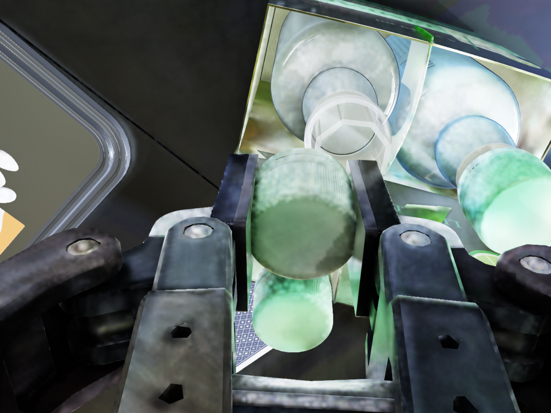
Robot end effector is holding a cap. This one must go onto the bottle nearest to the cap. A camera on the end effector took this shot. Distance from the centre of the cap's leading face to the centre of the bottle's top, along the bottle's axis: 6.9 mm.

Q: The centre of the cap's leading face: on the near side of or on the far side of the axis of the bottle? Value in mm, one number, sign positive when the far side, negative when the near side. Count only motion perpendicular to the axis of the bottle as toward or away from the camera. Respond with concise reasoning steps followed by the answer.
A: Leading end at (301, 191), bottle at (351, 156)
Gap along the axis ≈ 6.9 mm
Pushed straight on, it lands at (301, 179)
Its miss has a component of 16.9 px to the far side
Scale that way ≈ 3.48 px/mm
Offset = 16.9 / 3.48 = 4.9 mm
Answer: 4.9
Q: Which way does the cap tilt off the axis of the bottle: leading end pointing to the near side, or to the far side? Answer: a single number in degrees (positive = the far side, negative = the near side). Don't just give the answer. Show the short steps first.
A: Leading end at (301, 191)
20 mm back along its center line: (302, 239)
If it were straight, that would be at (301, 232)
The difference has a component of 7.1 px to the far side
At about 3.89 px/mm, that's 7.1 / 3.89 = 1.8 mm
Its back end leans asin(1.8 / 20) = 5° that way, so its leading end points to the near side
Answer: -5
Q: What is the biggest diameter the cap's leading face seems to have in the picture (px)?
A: 99 px
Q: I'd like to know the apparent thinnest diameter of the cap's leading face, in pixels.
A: 83 px
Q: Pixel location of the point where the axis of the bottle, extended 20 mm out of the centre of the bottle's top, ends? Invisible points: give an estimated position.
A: (359, 191)
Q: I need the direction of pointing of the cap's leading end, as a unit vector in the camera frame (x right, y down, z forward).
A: [0.03, -0.56, 0.83]
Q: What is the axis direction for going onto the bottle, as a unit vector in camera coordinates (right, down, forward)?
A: [0.04, -0.48, 0.88]
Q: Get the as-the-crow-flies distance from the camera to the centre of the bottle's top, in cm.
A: 12.9 cm
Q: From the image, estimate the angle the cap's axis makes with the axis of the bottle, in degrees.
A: 5 degrees
